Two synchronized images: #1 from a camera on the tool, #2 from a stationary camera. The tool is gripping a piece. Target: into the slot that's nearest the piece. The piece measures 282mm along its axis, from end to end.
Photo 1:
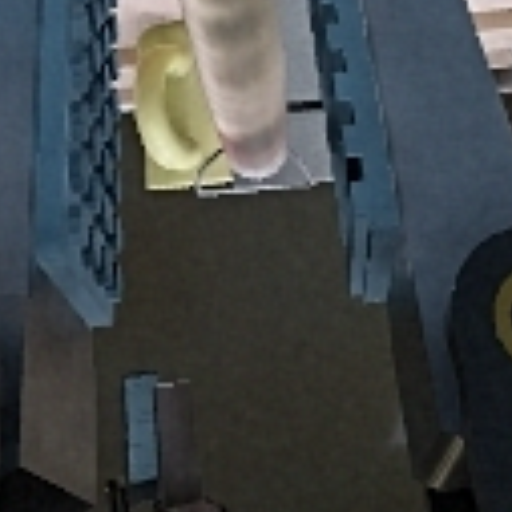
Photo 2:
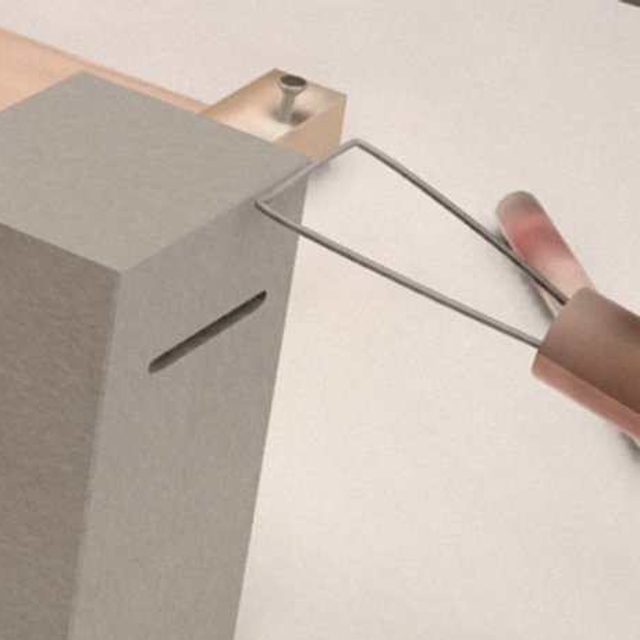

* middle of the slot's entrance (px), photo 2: [208, 332]
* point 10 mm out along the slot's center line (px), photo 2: [259, 353]
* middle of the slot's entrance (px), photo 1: [315, 105]
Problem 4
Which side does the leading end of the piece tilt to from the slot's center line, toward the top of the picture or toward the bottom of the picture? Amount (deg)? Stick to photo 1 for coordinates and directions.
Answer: 11.6 degrees down
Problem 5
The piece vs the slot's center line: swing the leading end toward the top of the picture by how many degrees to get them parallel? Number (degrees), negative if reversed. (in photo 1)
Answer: +11.6
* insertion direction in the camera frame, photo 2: [-0.83, -0.35, 0.44]
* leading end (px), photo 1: [255, 188]
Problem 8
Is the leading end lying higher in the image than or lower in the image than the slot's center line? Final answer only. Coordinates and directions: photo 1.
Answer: lower
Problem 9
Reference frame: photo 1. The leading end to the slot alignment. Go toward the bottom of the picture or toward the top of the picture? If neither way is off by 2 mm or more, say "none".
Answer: up
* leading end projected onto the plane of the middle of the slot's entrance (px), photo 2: [292, 166]
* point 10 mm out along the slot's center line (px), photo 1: [317, 103]
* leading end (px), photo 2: [299, 169]
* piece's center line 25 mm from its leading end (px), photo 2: [424, 243]
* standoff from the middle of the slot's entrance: 1.4 mm
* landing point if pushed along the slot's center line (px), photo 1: [255, 188]
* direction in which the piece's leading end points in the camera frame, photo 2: [-0.81, -0.51, 0.31]
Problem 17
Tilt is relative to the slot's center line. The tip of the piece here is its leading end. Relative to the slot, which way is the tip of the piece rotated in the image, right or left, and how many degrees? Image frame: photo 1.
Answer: Right, 3.1 degrees
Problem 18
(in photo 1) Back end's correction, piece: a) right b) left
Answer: a
